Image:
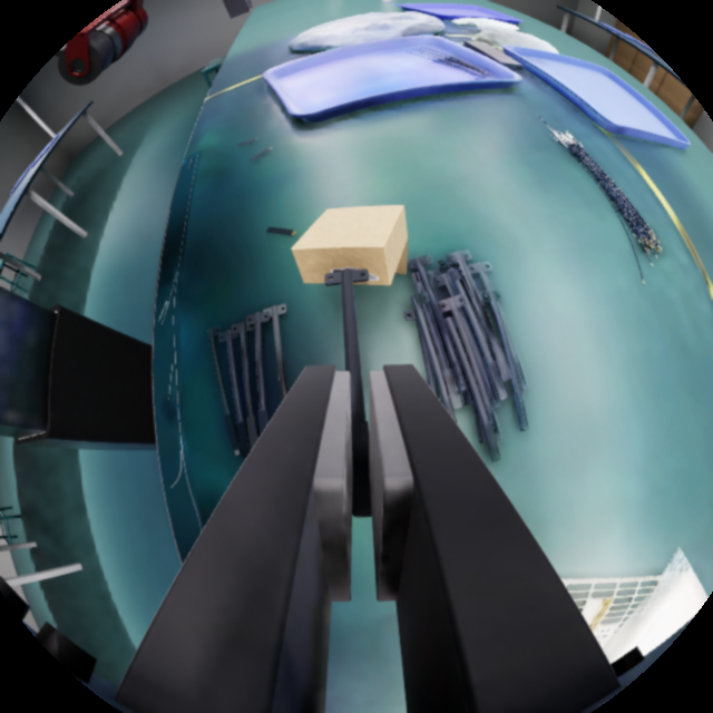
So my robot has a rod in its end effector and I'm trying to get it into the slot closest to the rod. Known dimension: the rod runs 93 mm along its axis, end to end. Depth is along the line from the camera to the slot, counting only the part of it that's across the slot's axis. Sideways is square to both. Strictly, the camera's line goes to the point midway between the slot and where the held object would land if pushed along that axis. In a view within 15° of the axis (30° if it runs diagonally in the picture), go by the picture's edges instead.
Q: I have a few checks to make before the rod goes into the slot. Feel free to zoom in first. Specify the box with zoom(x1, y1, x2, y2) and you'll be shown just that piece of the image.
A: zoom(190, 210, 380, 400)
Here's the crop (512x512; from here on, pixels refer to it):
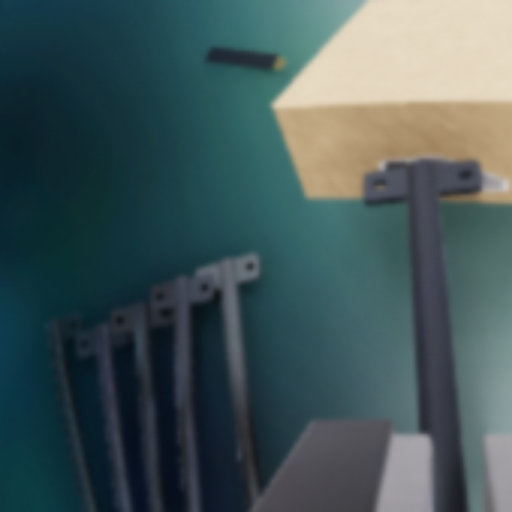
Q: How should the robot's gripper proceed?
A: Tilt the rod's tail end 19° to the left and 10° further from the camera, pivoting on its leading end. Shift the rod 4 mm to the right and 7 mm further from the camera. Then guide it straight in.
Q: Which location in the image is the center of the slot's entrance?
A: (442, 172)
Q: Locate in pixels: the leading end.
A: (420, 166)
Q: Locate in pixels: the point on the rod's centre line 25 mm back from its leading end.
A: (428, 275)
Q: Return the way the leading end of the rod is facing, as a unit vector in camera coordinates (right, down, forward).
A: [-0.07, -0.78, 0.62]
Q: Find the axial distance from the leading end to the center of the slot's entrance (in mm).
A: 9
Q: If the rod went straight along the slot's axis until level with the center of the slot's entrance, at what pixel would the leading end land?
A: (439, 135)
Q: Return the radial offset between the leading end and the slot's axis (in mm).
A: 8
